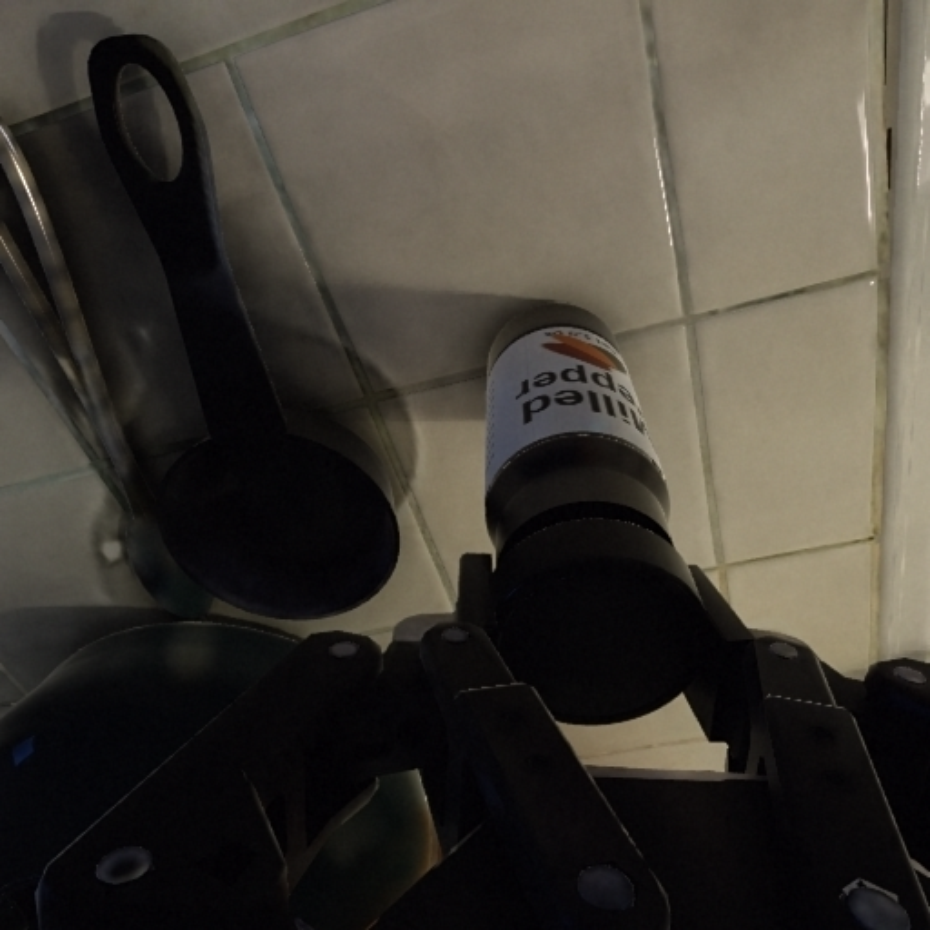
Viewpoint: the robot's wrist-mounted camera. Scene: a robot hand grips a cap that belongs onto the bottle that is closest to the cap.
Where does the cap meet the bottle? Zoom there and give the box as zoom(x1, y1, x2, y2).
zoom(370, 350, 700, 680)
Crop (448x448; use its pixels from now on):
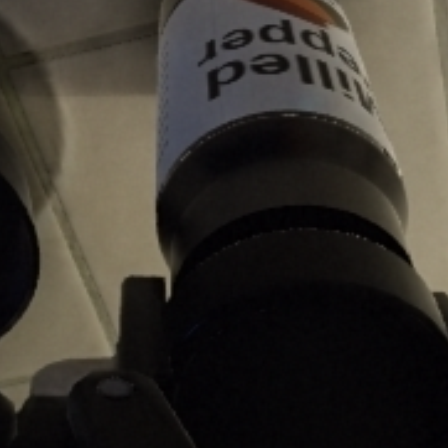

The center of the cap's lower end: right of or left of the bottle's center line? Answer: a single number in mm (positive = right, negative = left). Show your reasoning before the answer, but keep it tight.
Leading end at (296, 345), bottle at (293, 303)
Gap along the axis ≈ 6.9 mm
Pushed straight on, it lands at (291, 315)
Its miss has a component of 3.5 px left
Scale that way ≈ 6.25 px/mm
Offset = 3.5 / 6.25 = 0.6 mm
So: -0.6

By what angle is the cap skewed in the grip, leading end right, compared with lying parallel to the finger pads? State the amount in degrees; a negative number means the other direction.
0

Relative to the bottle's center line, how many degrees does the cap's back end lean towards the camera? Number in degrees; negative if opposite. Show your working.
Leading end at (296, 345)
10 mm back along its center line: (304, 390)
If it were straight, that would be at (303, 393)
The difference has a component of 3.3 px towards the camera
At about 4.7 px/mm, that's 3.3 / 4.7 = 0.7 mm
Its back end leans asin(0.7 / 10) = 4° that way, so its leading end points away from the camera
So: 4

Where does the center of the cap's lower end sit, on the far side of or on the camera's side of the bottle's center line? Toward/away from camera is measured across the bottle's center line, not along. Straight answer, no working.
far side

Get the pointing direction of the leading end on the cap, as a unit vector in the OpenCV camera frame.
[0.03, -0.49, 0.87]

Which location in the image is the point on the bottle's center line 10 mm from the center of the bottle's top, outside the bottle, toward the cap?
(300, 347)
